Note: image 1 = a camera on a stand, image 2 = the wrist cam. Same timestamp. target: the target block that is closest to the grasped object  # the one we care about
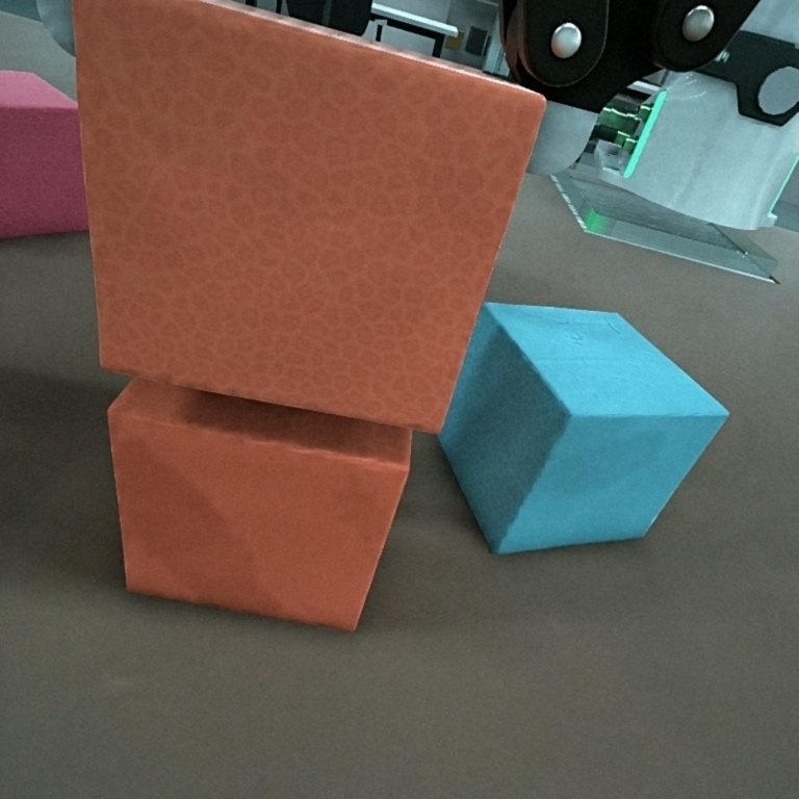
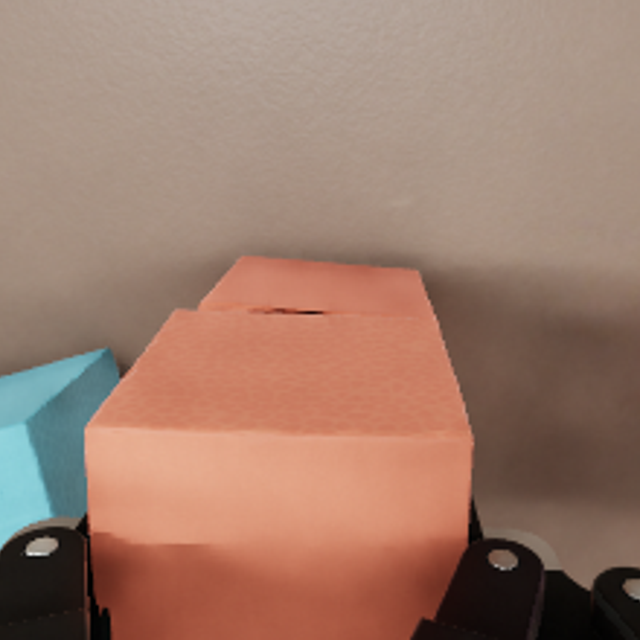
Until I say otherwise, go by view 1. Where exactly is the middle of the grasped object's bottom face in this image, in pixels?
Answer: (296, 333)
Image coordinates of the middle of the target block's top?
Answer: (296, 356)
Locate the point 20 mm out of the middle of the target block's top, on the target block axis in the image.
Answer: (308, 281)
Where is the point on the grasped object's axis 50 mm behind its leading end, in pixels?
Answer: (333, 86)
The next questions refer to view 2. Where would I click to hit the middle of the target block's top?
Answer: (306, 433)
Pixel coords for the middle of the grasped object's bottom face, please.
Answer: (305, 430)
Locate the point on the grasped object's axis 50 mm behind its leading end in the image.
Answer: (280, 573)
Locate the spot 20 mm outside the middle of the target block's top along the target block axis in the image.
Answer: (298, 471)
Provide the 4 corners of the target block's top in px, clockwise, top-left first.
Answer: (197, 299), (437, 322), (411, 563), (178, 540)
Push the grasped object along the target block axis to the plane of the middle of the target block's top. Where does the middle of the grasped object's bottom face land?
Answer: (309, 414)
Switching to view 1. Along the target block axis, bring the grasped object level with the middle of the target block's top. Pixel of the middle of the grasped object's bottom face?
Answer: (291, 367)
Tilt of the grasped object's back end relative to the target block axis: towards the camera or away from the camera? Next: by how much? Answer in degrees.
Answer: away, 3°
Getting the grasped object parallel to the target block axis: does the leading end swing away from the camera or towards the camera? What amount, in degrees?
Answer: away, 3°
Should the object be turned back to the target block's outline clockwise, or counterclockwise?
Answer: clockwise
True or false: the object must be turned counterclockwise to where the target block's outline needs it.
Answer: False
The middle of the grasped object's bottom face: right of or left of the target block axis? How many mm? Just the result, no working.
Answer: left, 1 mm
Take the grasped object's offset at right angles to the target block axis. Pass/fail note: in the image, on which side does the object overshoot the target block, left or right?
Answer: Left
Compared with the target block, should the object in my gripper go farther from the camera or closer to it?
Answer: It should go farther from the camera.
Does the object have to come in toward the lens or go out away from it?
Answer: out
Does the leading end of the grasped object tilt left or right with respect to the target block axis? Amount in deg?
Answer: 0°
